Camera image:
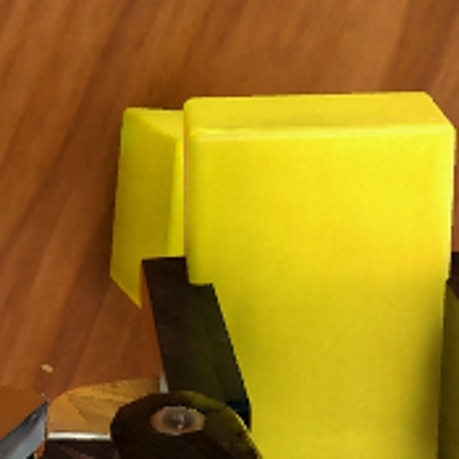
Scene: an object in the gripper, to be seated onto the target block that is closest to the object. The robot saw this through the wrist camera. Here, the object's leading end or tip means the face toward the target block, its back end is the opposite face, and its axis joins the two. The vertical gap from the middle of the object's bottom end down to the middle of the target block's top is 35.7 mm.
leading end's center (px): [301, 332]
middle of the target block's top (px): [261, 242]
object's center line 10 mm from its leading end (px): [316, 368]
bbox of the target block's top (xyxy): [157, 137, 365, 341]
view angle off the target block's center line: 25°
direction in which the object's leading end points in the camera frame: [-0.01, -0.24, 0.97]
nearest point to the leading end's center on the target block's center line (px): [364, 314]
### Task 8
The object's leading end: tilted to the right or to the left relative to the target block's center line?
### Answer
right
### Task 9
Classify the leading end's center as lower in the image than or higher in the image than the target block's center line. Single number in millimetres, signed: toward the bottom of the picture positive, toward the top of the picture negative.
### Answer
1.8
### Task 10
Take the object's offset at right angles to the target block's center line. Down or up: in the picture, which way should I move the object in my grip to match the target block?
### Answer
up
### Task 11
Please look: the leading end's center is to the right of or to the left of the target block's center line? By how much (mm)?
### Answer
8.2 mm left
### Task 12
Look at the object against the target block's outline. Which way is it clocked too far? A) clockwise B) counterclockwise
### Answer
B
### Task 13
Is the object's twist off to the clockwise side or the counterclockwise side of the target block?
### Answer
counterclockwise
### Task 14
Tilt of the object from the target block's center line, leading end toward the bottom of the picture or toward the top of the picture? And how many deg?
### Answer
6° up
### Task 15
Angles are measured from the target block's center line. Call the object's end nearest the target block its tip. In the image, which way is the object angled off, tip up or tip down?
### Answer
Tip up
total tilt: 13°
